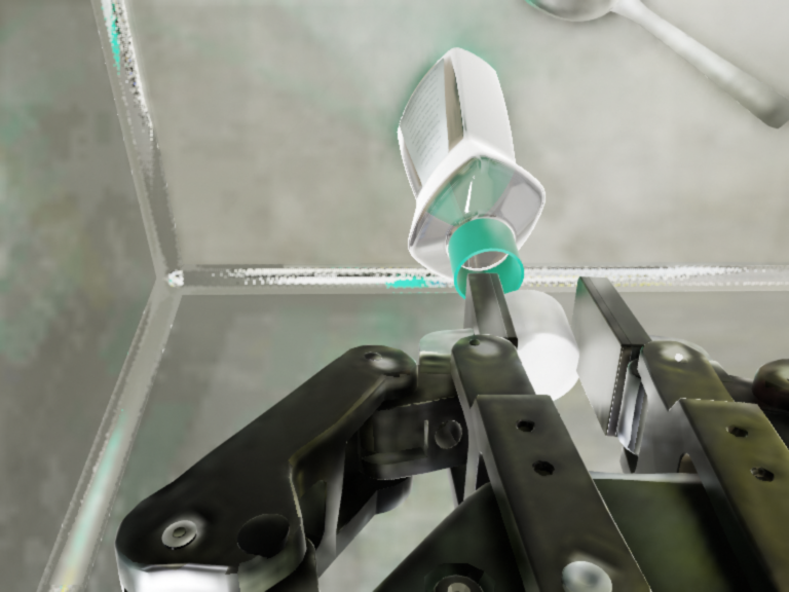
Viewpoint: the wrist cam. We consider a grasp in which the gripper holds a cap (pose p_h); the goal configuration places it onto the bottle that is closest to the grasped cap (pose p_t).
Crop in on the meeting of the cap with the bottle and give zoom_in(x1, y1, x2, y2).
zoom_in(350, 180, 580, 410)
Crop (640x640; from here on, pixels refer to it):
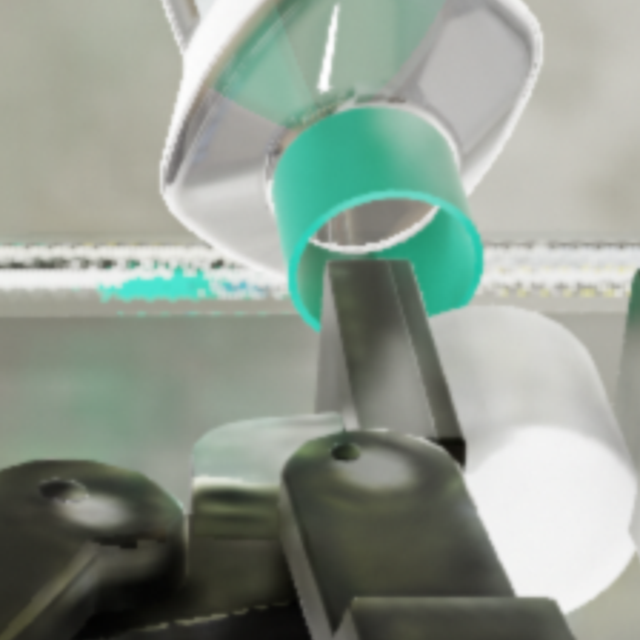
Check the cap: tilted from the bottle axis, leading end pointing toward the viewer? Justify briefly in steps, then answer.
Leading end at (474, 408)
10 mm back along its center line: (494, 474)
If it were straight, that would be at (495, 482)
The difference has a component of 7.4 px toward the viewer
At about 7.93 px/mm, that's 7.4 / 7.93 = 0.9 mm
Its tail end leans asin(0.9 / 10) = 5° that way, so its leading end points away from the viewer
Answer: no
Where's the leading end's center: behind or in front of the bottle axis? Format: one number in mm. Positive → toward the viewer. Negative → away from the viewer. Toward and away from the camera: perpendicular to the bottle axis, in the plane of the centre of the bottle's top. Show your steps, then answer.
Leading end at (474, 408), bottle at (385, 271)
Gap along the axis ≈ 21.2 mm
Pushed straight on, it lands at (435, 272)
Its miss has a component of 13.5 px away from the viewer
Scale that way ≈ 7.63 px/mm
Offset = 13.5 / 7.63 = 1.8 mm
Answer: -1.8
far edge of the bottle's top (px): (406, 344)
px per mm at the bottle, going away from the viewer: 7.7
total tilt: 5°
